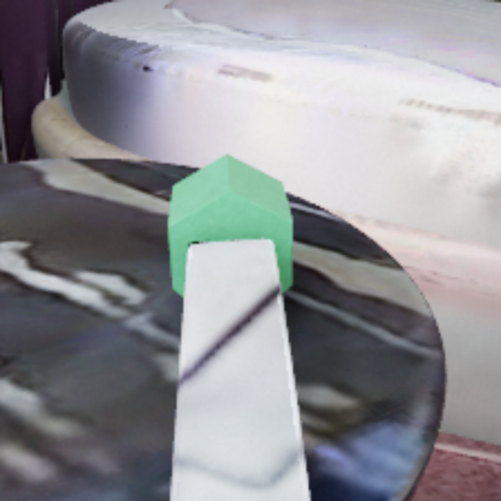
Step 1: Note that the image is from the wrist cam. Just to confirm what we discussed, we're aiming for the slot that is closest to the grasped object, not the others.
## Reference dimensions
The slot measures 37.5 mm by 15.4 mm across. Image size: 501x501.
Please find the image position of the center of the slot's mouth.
[231, 256]
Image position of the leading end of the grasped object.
[231, 253]
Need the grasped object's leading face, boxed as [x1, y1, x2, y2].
[190, 237, 272, 269]
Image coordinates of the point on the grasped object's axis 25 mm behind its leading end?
[232, 281]
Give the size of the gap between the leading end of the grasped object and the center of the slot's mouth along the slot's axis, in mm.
3 mm
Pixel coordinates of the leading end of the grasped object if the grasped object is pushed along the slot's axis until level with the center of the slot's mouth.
[231, 250]
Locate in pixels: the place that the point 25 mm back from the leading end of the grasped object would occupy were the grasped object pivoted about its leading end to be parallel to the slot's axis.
[233, 280]
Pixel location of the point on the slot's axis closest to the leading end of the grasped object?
[231, 259]
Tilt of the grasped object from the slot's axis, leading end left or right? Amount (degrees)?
Right, 1°
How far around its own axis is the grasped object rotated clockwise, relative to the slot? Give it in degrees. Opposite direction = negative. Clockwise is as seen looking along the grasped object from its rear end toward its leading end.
-2
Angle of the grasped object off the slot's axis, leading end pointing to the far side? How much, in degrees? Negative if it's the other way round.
-2
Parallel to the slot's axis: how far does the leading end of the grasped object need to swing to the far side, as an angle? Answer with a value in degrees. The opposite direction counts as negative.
2
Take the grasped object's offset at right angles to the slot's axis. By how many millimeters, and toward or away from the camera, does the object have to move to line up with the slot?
3 mm away from the camera.
